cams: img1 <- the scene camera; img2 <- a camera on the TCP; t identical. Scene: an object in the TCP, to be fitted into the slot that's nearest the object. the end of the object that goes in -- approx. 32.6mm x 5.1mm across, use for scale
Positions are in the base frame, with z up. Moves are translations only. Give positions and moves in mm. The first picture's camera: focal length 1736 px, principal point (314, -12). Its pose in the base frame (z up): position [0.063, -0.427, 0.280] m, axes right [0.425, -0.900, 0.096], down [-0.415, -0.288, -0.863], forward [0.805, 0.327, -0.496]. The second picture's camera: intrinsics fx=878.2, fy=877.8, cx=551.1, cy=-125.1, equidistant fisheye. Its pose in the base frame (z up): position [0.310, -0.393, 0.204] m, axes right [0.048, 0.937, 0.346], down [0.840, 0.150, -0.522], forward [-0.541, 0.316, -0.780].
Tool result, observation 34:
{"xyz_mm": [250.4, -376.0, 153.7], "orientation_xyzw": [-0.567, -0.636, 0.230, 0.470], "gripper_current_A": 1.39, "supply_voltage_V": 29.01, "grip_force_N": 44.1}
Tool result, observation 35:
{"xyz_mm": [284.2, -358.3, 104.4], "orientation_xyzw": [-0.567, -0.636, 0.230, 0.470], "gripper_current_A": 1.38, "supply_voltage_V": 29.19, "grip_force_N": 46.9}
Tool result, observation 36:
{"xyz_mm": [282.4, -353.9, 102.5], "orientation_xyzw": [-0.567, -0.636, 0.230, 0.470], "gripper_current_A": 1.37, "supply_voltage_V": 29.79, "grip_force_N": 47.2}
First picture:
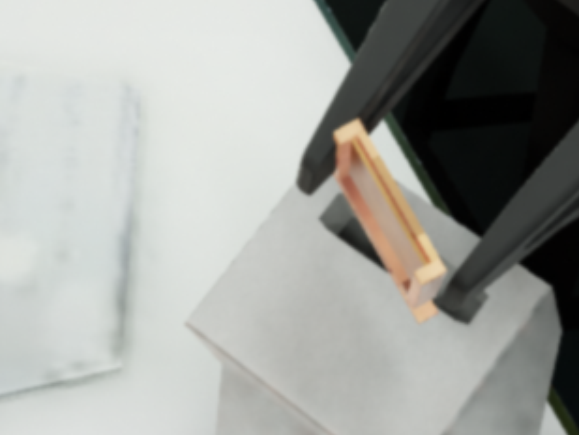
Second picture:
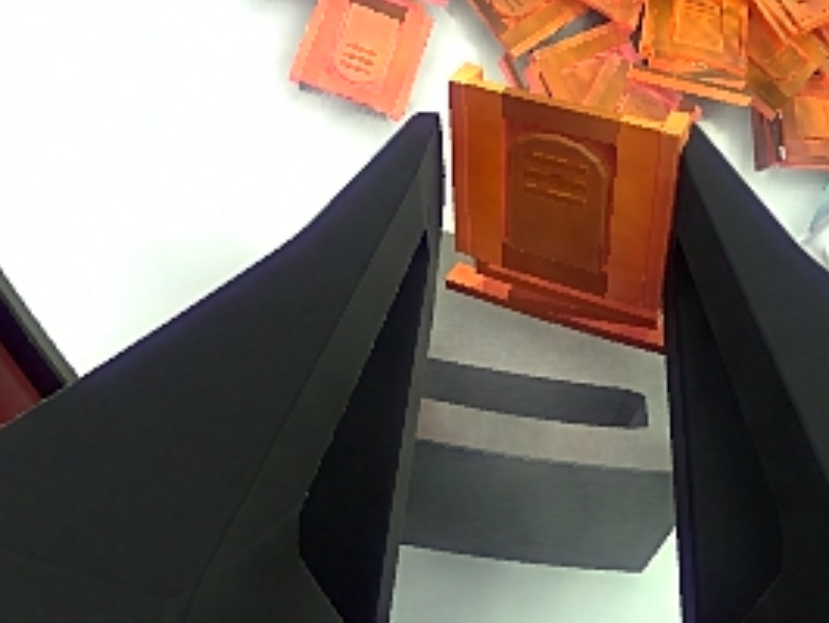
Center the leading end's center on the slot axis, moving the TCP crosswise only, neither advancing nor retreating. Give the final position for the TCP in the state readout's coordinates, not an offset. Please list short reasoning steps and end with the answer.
Now at [282.4, -353.9, 102.5]
Move by [1.8, -0.5, 1.4]
x: 282.4 + 1.8 = 284.2
y: -353.9 - 0.5 = -354.4
z: 102.5 + 1.4 = 103.9
Final answer: [284.2, -354.4, 103.9]
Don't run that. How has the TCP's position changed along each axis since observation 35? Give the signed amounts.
[-1.8, 4.4, -1.9]
